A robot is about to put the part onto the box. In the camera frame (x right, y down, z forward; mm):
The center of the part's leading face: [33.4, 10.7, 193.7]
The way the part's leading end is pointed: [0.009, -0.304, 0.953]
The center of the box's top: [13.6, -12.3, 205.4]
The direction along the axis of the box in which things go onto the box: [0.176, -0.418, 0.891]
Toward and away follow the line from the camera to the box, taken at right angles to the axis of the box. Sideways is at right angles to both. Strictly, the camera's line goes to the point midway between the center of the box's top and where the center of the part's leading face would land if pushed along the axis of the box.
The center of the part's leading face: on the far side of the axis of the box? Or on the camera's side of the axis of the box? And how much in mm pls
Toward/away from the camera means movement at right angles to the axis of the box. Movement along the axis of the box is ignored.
far side, 13.4 mm
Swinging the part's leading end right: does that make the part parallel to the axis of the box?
yes
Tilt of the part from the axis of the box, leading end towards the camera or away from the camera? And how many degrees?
away, 9 degrees
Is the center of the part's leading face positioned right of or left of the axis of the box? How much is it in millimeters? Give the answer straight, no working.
right, 24.7 mm
